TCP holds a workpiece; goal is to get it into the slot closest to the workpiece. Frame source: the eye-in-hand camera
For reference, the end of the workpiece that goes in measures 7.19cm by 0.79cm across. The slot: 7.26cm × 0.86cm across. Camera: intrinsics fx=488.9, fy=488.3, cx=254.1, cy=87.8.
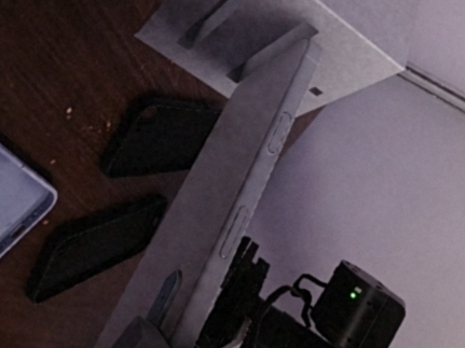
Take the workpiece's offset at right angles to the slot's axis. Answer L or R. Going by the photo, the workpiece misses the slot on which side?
R
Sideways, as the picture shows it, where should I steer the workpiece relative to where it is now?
Further left
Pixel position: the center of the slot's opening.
[266, 56]
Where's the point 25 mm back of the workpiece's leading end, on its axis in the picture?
[259, 102]
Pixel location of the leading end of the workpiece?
[279, 62]
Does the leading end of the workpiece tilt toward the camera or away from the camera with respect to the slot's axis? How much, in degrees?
0°
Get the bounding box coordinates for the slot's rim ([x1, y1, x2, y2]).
[224, 20, 320, 83]
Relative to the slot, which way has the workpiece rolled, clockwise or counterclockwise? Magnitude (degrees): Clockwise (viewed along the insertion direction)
2° counterclockwise
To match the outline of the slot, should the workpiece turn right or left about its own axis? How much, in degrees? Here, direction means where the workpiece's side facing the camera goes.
2° right
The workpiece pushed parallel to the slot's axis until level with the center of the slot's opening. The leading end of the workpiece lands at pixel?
[280, 57]
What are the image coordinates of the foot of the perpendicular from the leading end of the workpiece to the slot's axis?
[264, 60]
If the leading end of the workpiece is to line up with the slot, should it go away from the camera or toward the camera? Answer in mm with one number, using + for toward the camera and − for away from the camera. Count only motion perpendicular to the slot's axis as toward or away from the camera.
-3.6
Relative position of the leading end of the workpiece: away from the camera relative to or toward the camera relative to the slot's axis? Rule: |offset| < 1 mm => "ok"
toward
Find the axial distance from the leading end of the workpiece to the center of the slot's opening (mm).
3.0
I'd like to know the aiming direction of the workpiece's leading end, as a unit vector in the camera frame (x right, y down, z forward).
[0.39, -0.76, 0.52]
